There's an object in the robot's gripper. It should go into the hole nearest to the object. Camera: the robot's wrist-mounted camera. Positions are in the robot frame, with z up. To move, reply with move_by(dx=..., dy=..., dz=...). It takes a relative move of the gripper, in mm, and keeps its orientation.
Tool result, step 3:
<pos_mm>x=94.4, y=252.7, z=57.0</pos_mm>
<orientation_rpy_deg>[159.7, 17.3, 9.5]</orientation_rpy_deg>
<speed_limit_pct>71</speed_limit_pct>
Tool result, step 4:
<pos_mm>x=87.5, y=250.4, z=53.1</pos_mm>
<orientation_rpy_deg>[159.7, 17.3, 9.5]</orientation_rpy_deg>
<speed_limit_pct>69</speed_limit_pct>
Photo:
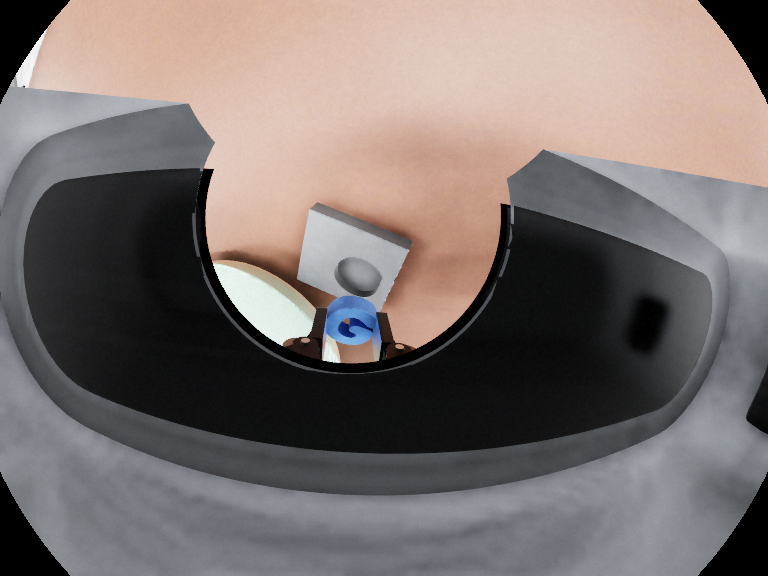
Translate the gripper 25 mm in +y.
move_by(dx=0.0, dy=25.0, dz=0.0)
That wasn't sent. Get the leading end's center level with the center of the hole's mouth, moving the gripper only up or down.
move_by(dx=0.0, dy=0.0, dz=-34.7)
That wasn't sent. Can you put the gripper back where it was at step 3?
move_by(dx=6.9, dy=2.3, dz=3.9)
